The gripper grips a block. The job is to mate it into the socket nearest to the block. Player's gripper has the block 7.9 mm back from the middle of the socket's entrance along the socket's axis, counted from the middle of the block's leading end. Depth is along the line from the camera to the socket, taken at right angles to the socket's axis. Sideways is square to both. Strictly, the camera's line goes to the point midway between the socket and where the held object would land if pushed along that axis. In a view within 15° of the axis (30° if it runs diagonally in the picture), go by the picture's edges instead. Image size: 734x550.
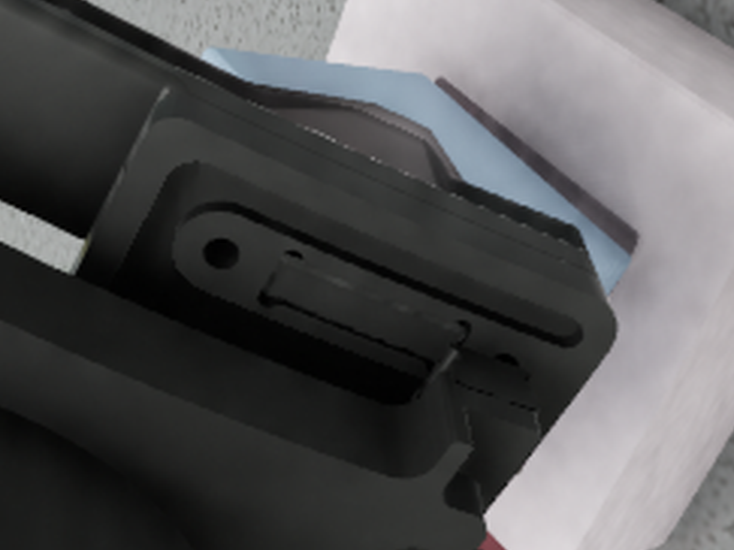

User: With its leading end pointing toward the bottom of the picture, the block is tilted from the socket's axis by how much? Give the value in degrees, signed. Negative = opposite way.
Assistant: 1
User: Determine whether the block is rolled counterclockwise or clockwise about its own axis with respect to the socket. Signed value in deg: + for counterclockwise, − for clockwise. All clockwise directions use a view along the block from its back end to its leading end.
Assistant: -5
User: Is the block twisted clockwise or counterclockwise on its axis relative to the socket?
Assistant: Clockwise
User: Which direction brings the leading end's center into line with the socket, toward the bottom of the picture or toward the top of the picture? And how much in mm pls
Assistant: 0.0 mm
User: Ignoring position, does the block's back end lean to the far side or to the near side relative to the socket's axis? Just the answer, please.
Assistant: Near side
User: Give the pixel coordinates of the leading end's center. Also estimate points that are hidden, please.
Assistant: (447, 278)
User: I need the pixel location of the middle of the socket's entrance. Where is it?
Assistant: (477, 274)
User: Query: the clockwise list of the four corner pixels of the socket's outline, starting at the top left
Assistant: (438, 73), (641, 234), (517, 478), (349, 301)
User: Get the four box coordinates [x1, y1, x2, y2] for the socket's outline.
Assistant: [349, 73, 641, 478]
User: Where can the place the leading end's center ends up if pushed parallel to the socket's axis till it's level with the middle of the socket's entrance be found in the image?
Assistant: (477, 274)
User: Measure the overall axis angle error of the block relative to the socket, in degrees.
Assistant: 11°
